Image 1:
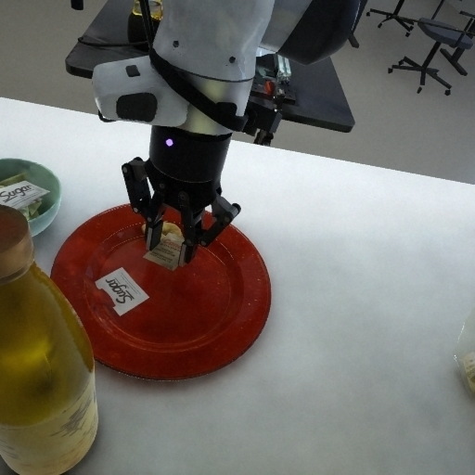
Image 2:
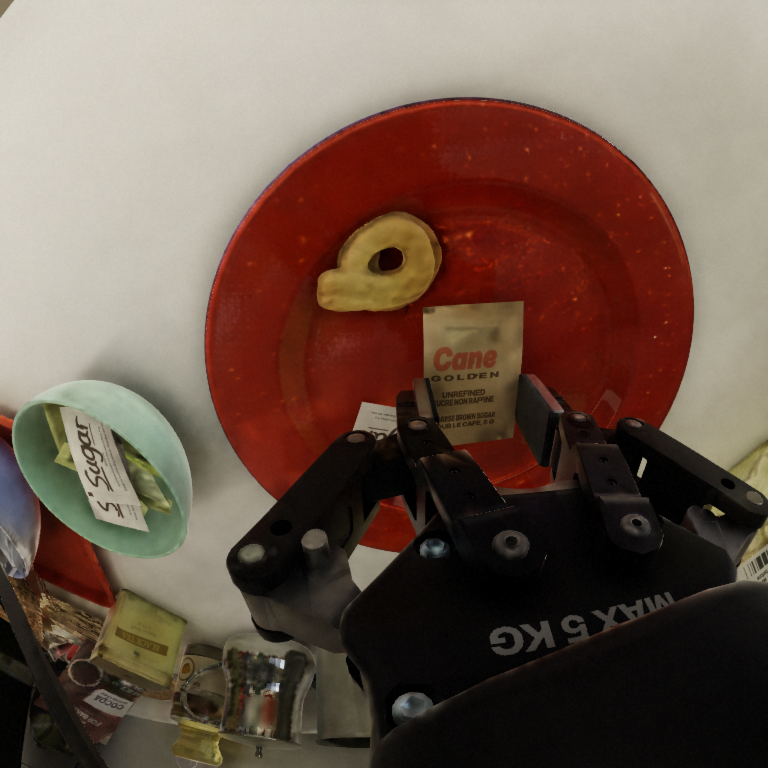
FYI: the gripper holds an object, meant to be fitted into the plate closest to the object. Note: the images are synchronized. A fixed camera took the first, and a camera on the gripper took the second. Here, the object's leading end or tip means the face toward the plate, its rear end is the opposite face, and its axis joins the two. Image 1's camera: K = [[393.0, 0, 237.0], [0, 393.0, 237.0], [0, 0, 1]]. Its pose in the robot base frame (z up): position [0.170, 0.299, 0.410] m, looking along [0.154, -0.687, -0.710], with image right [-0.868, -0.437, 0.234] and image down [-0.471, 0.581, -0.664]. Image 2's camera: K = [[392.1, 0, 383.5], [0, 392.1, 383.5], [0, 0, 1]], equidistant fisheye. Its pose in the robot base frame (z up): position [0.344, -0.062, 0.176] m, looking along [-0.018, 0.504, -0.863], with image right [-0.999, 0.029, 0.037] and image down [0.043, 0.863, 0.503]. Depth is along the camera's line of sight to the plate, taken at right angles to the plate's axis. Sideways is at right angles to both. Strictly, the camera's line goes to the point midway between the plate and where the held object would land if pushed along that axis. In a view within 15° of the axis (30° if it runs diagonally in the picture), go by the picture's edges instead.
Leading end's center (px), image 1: [171, 250]
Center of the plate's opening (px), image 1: [167, 274]
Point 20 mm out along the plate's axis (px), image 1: [169, 264]
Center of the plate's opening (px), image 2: [478, 393]
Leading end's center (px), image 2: [472, 377]
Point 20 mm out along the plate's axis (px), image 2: [489, 417]
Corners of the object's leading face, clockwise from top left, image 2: [422, 302], [524, 301], [512, 440], [423, 444]
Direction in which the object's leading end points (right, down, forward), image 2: [0.03, -0.39, 0.92]
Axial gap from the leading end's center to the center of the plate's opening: 20 mm
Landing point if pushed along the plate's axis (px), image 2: [462, 355]
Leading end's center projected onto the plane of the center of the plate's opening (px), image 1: [169, 260]
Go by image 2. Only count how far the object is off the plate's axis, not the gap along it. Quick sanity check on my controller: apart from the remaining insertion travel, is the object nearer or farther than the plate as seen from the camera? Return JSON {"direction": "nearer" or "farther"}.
{"direction": "nearer"}
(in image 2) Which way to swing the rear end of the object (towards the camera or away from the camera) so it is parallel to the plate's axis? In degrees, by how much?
Away, 8.0°
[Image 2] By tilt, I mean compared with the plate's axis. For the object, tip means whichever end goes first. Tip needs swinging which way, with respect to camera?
Toward the camera.
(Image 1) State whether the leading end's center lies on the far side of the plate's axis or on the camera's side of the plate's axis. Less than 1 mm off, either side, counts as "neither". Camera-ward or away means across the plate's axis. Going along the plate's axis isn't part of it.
Far side
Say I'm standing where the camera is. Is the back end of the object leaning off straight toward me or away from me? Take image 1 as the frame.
Away
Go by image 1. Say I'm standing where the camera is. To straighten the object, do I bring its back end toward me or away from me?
Toward
